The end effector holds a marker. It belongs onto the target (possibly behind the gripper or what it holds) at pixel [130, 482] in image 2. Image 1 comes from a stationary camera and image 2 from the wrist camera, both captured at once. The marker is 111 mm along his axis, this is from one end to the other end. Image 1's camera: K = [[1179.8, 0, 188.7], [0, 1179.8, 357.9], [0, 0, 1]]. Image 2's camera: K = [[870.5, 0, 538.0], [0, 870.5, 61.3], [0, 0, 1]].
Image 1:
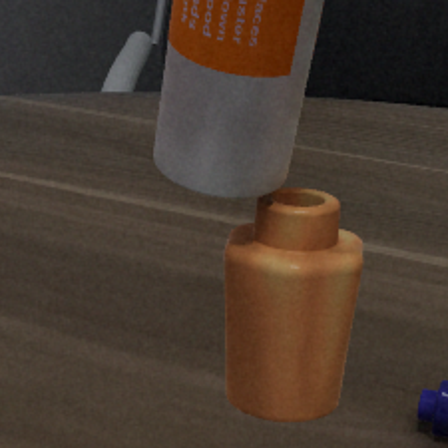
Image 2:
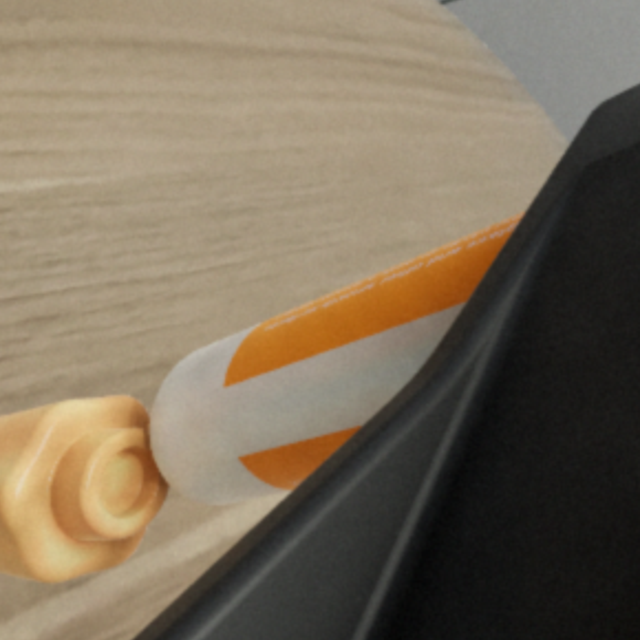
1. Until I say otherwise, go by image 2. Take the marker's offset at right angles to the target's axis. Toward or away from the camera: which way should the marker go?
Toward the camera
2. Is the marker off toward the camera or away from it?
away
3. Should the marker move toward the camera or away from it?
toward
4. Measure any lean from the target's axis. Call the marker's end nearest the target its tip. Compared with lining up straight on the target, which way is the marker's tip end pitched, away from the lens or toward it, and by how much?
Away from the lens, 12°
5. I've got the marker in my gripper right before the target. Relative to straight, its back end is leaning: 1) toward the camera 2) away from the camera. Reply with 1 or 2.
1
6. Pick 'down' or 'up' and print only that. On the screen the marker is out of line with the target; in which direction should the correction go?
down
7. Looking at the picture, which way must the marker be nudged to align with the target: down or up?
Down
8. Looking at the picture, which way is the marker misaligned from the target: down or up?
Up
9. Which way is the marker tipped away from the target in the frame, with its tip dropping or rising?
dropping
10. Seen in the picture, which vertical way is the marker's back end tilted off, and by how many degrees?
Up, 5°
